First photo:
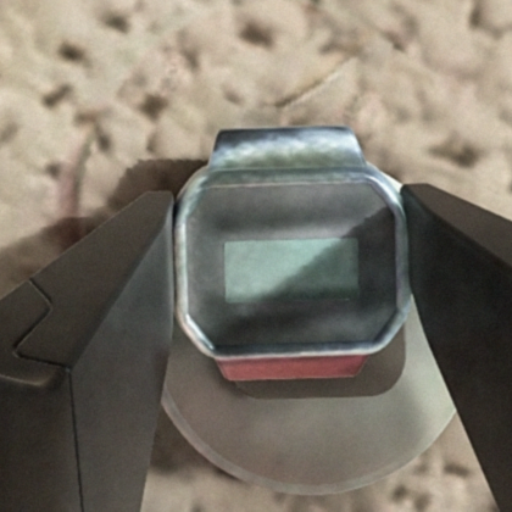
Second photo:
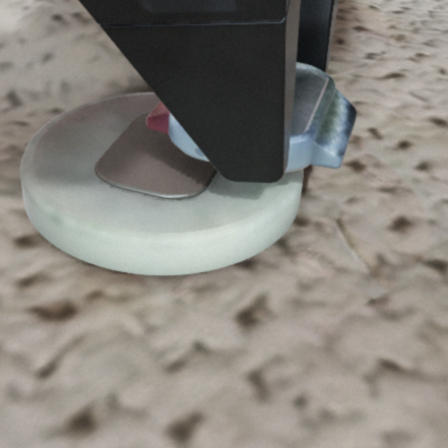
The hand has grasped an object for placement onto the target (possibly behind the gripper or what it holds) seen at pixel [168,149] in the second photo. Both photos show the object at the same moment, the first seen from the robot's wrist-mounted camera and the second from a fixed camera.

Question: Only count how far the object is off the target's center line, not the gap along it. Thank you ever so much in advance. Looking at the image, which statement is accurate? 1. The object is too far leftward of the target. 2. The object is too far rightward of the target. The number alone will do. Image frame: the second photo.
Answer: 2
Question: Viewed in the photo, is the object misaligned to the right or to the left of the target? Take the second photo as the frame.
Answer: Right
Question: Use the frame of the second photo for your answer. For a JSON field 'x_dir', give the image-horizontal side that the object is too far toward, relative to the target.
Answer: right
